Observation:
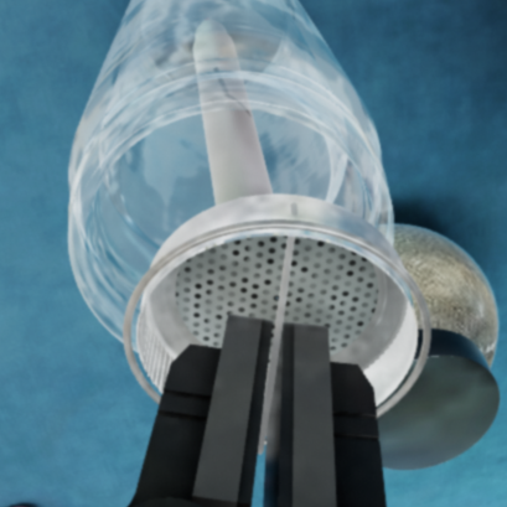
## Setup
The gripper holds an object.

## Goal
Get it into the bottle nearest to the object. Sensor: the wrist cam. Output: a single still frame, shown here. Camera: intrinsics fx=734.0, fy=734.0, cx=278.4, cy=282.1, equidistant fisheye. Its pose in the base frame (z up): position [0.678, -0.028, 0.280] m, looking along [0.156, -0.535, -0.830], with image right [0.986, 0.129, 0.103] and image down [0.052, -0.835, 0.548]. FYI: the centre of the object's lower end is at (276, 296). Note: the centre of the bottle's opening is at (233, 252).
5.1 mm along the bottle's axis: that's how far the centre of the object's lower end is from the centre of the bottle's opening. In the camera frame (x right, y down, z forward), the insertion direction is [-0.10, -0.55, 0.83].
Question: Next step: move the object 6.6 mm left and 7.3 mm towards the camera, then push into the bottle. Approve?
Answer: Not yet. Swing the object's back end 6 degrees right and 5 degrees towards the camera, pivoting on its leading end. Then make that move, and slide it straight in.
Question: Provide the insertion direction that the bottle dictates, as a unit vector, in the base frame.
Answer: [0.00, 0.00, -1.00]
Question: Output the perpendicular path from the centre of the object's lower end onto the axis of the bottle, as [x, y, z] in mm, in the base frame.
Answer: [-8.1, 5.6, 0.0]
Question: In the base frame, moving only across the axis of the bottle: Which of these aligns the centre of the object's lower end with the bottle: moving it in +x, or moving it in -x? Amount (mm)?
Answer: 8.1 mm -x
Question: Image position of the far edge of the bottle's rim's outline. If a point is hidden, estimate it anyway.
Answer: (251, 366)
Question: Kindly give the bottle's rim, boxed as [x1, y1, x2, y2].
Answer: [82, 110, 380, 366]
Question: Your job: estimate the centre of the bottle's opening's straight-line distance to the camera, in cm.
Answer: 13.1 cm
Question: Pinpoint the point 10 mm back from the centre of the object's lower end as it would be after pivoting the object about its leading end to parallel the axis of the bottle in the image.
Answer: (282, 330)
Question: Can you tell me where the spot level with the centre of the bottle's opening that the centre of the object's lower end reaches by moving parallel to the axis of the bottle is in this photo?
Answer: (274, 280)
